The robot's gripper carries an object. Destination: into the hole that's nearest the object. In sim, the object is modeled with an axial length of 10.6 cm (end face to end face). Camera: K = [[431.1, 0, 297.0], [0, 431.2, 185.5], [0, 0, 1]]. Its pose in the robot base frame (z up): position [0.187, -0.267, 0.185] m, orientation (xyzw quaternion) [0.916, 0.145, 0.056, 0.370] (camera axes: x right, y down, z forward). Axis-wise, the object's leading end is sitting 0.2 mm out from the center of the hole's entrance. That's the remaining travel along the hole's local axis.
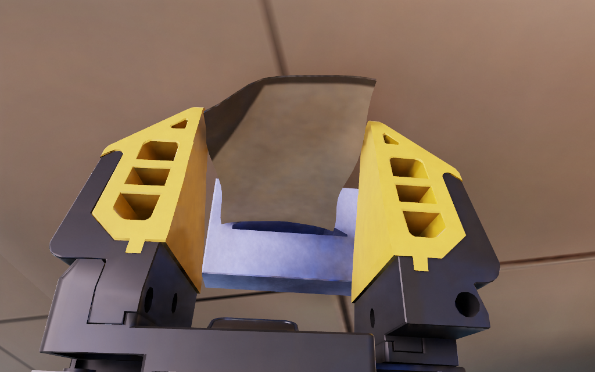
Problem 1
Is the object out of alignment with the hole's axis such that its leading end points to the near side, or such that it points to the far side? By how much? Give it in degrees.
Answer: Far side, 0.9 degrees
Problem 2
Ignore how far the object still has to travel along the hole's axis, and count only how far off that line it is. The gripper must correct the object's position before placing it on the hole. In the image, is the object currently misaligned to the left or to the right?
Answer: To the left
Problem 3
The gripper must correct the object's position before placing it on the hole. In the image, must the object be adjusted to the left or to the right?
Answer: To the right
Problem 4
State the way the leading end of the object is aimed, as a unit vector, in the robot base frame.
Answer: [0.20, -0.94, -0.27]
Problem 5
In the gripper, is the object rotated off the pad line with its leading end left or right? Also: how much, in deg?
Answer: Left, 1.6 degrees
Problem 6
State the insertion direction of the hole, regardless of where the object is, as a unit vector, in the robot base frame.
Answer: [0.21, -0.94, -0.25]
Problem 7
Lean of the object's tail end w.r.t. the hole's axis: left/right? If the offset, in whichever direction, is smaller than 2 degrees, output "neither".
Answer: neither
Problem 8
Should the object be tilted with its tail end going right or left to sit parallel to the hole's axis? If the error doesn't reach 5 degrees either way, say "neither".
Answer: neither
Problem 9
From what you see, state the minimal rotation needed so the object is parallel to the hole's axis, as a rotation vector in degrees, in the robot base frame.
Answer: [-1, 0, 1]
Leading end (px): (277, 224)
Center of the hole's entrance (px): (290, 226)
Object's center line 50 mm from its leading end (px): (284, 172)
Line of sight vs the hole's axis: 26.2 degrees
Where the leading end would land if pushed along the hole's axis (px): (277, 224)
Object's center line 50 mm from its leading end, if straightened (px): (283, 170)
